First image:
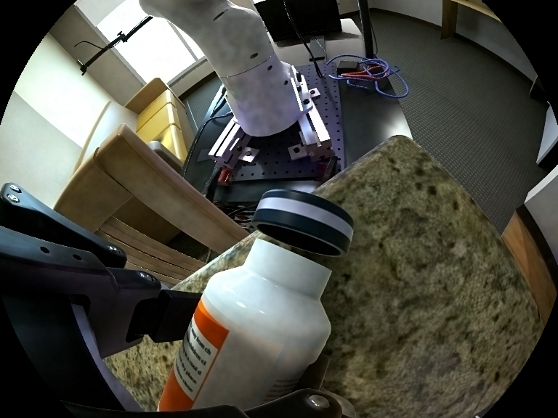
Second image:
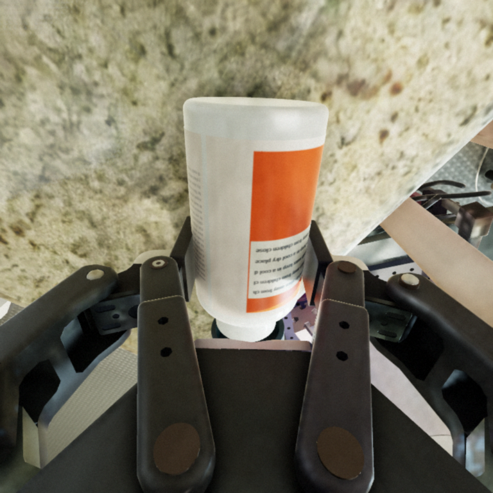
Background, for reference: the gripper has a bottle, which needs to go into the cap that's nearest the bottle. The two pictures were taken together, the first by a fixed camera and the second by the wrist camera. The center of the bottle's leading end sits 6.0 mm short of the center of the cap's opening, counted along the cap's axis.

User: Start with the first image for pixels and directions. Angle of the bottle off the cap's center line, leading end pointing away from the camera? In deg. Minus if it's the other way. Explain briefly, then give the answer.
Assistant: If it were straight, the bottle would be seen about 85° from end-on
It's seen about 87° from end-on
Its rear end leans 87 - 85 = 2° away from the camera, so its leading end points towards the camera
Answer: -2
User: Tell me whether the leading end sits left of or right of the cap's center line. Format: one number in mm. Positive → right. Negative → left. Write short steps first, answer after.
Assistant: Leading end at (293, 255), cap at (298, 241)
Gap along the axis ≈ 6.0 mm
Pushed straight in, it lands at (298, 241)
Its miss has a component of 0.4 px right
Scale that way ≈ 2.55 px/mm
Offset = 0.4 / 2.55 = 0.2 mm
Answer: 0.2
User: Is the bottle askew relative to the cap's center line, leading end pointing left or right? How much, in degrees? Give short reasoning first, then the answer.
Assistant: Leading end at (293, 255)
50 mm back along its center line: (241, 362)
If it were straight, that would be at (250, 368)
The difference has a component of 10.3 px left
At about 2.5 px/mm, that's 10.3 / 2.5 = 4.1 mm
Its rear end leans asin(4.1 / 50) = 5° that way, so its leading end points right
Answer: right, 5°
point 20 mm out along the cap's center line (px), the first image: (280, 289)
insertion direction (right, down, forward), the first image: [0.34, -0.90, 0.28]
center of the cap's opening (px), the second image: (247, 325)
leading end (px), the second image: (246, 318)
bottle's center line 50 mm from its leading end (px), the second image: (249, 235)
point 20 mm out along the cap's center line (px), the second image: (245, 297)
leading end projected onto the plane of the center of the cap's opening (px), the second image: (246, 326)
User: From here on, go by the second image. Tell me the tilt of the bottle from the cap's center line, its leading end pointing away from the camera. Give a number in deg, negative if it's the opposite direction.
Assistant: 0
